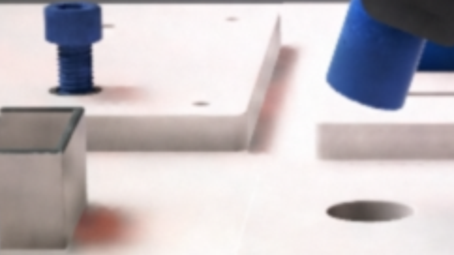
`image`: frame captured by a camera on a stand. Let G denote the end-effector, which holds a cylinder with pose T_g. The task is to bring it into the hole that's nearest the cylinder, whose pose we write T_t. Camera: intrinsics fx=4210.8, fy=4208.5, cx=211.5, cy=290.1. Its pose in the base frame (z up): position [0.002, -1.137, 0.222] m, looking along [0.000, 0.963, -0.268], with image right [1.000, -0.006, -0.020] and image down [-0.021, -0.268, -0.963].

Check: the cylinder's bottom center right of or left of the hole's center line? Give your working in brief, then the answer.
Bottom at (363, 95), hole at (371, 210)
Gap along the axis ≈ 23.4 mm
Pushed straight in, it lands at (364, 215)
Its miss has a component of 6.8 px left
Scale that way ≈ 5.24 px/mm
Offset = 6.8 / 5.24 = 1.3 mm
=> left

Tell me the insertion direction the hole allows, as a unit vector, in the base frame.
[0.00, 0.00, -1.00]

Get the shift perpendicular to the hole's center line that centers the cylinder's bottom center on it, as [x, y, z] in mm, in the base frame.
[1.4, 3.2, 0.0]

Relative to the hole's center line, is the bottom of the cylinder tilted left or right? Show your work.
Bottom at (363, 95)
10 mm back along its center line: (379, 46)
If it were straight, that would be at (362, 43)
The difference has a component of 17.1 px right
At about 5.31 px/mm, that's 17.1 / 5.31 = 3.2 mm
Its top leans asin(3.2 / 10) = 19° that way, so its bottom points left
=> left

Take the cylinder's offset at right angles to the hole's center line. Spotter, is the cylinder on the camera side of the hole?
Yes

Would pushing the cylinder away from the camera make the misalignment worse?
No

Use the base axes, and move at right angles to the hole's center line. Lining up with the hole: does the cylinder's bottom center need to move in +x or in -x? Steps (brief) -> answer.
Move right ≈ 1.3 mm, along [1.00, -0.04, 0.00]
Move away from the camera ≈ 3.3 mm, along [0.04, 1.00, 0.00]
x: 1.3 × 1.0 + 3.3 × 0.04 = 1.4 mm
=> +x

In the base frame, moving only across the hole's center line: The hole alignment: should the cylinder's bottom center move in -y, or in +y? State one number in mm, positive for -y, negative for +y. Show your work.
Move right ≈ 1.3 mm, along [1.00, -0.04, 0.00]
Move away from the camera ≈ 3.3 mm, along [0.04, 1.00, 0.00]
y: 1.3 × -0.04 + 3.3 × 1.0 = 3.2 mm
=> -3.2

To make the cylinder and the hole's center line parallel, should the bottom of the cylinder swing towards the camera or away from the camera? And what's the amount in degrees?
towards, 3°

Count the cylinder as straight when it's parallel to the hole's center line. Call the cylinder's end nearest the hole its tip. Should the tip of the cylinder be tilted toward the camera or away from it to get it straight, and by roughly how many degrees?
Toward the camera, 3°

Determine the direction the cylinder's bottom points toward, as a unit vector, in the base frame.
[-0.32, 0.06, -0.95]

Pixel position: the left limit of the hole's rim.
(326, 211)

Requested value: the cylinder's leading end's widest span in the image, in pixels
84 px

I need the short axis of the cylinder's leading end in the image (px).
22 px

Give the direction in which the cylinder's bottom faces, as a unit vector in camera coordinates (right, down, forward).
[-0.30, 0.90, 0.31]

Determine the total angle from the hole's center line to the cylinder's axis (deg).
19°
